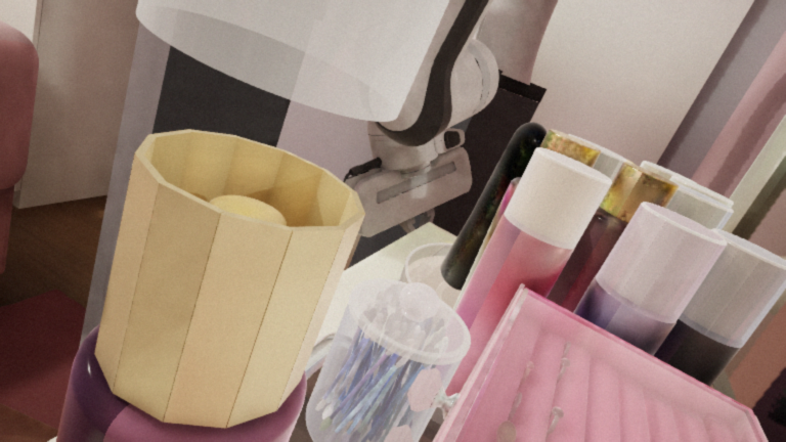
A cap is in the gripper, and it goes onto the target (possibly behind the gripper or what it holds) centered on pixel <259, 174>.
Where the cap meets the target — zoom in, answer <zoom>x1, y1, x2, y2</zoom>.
<zoom>30, 0, 460, 430</zoom>
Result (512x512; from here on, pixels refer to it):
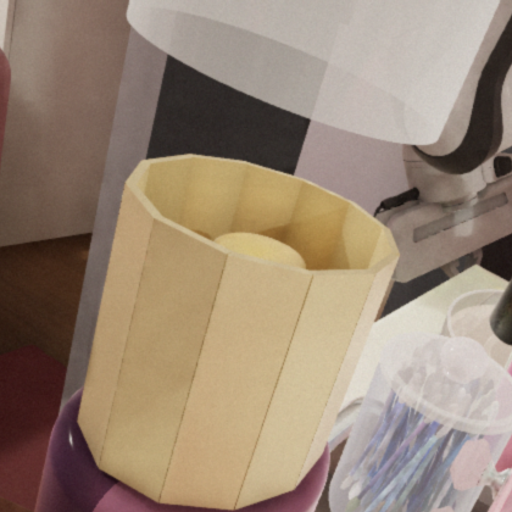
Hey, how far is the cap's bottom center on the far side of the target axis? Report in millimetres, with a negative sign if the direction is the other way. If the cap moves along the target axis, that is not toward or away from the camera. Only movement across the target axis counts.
5.8
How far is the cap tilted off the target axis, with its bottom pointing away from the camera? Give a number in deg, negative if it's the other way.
2.2
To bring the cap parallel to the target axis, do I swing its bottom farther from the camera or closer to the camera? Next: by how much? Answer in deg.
2.2 degrees closer
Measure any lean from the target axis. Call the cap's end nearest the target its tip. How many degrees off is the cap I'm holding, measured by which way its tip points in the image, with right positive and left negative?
-2.5°
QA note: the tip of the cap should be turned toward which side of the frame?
Right
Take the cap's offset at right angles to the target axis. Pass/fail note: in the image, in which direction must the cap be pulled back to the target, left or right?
Right
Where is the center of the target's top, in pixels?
(274, 208)
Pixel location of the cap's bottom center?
(296, 75)
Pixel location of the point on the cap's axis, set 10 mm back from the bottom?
(318, 12)
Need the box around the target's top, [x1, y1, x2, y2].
[126, 153, 400, 275]
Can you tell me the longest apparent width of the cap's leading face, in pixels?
335
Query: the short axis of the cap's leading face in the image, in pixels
60
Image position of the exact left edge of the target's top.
(131, 165)
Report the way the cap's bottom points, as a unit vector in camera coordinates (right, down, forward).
[-0.41, 0.84, 0.36]
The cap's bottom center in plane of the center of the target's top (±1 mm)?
No
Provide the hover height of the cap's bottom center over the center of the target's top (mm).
20.3
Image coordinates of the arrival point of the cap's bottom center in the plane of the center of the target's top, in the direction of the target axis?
(263, 192)
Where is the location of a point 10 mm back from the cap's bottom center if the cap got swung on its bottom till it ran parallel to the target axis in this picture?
(315, 11)
